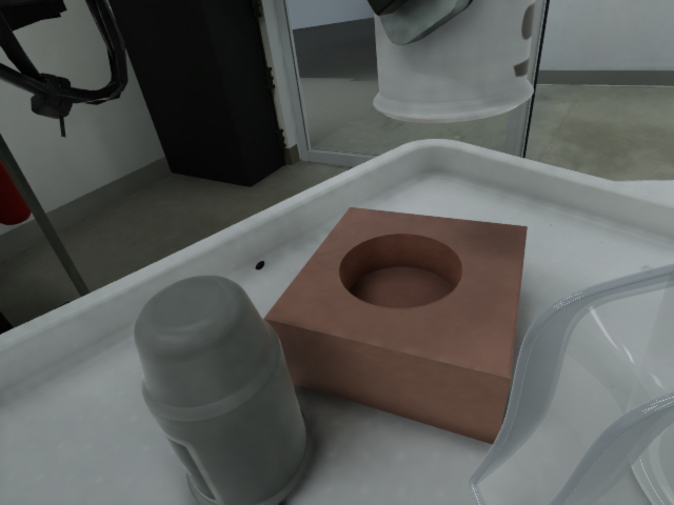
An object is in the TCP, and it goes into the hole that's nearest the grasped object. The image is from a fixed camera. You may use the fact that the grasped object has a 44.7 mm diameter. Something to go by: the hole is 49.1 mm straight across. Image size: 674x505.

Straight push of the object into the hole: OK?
No. Shift the object 16.5 mm left and 5.4 mm farther from the camera. Then slide it straight in.
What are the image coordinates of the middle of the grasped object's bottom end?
(449, 101)
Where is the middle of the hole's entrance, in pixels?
(399, 266)
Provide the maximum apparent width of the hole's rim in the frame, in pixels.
123 px
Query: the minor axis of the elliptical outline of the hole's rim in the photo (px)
74 px
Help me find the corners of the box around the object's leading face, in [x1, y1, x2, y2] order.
[375, 83, 531, 125]
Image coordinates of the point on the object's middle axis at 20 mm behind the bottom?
(450, 25)
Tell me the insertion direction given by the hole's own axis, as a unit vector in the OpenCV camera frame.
[0.11, 0.82, 0.57]
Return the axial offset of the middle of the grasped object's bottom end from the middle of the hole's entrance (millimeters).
65.7 mm
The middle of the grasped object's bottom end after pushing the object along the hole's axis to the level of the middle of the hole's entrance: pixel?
(441, 275)
